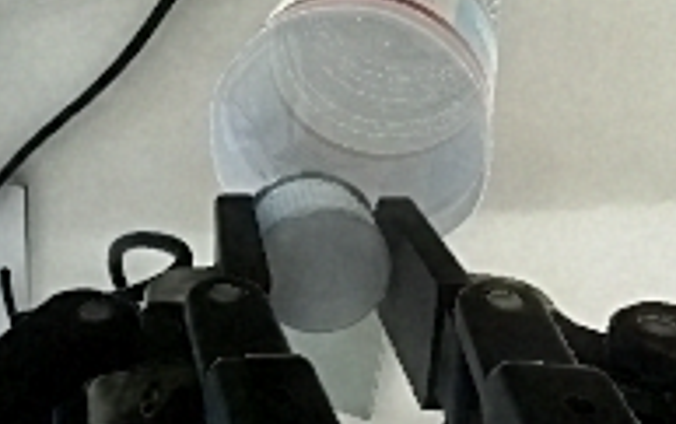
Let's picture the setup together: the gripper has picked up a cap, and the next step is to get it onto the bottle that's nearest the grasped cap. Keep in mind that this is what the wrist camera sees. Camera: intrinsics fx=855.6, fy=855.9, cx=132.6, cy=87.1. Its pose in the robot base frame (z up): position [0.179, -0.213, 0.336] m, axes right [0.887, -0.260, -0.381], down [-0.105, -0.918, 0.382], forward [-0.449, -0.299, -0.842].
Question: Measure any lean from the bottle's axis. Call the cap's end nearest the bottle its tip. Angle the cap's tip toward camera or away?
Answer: toward
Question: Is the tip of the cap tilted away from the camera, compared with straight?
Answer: Yes
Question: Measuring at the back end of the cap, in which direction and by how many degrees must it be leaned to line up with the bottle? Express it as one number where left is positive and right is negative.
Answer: +17°
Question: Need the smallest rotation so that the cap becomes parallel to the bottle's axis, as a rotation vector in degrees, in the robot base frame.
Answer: [4, -22, 0]
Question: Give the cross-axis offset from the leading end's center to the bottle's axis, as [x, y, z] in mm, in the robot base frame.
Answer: [-0.2, 0.0, 0.0]
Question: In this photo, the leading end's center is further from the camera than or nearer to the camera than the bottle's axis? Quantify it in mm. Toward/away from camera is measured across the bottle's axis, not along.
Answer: Nearer, 0.1 mm
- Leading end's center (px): (307, 234)
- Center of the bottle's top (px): (314, 213)
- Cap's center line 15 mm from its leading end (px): (319, 269)
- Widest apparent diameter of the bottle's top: 118 px
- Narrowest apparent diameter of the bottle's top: 96 px
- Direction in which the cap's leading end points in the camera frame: [0.04, -0.25, 0.97]
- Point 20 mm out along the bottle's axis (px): (292, 267)
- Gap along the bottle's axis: 8.4 mm
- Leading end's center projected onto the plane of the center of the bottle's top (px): (315, 213)
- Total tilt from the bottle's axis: 22°
